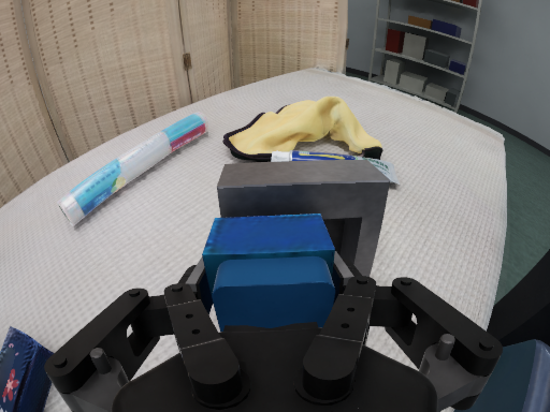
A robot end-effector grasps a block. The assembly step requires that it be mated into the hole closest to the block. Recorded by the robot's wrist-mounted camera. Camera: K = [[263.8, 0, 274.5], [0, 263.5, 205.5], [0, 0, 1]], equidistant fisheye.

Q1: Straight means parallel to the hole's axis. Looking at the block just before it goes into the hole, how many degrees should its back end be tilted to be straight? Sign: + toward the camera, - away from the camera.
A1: -3°

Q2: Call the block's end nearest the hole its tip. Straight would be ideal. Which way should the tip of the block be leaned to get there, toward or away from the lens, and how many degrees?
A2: Toward the lens, 3°

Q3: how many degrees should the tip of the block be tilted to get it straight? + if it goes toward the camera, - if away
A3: +3°

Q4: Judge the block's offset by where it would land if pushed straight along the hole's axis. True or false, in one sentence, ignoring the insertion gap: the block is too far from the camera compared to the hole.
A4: False, it is not too far from the camera.

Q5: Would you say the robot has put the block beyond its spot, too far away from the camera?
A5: No

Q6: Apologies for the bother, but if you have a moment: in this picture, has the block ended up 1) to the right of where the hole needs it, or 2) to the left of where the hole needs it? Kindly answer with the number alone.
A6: 2
